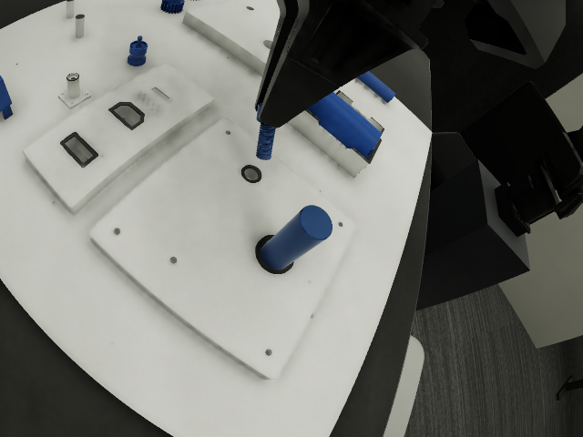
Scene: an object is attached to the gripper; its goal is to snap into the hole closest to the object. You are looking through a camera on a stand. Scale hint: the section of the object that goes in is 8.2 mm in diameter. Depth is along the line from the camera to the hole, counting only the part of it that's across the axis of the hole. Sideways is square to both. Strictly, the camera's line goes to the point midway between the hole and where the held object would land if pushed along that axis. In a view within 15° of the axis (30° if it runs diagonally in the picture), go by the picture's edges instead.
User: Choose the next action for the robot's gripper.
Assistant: Swing the object's tail end 22° to the right and 19° nearer to the camera, pivoting on its lower end. Then slide it straight in.
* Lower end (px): (263, 156)
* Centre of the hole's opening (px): (251, 173)
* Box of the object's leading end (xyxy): [255, 153, 271, 160]
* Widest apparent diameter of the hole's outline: 15 px
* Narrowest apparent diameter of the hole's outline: 12 px
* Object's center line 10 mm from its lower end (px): (265, 139)
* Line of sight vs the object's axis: 65°
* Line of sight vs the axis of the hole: 40°
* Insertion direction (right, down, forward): [-0.44, 0.43, 0.79]
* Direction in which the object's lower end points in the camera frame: [-0.18, 0.79, 0.59]
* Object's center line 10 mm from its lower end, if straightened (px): (270, 145)
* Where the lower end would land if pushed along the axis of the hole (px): (252, 174)
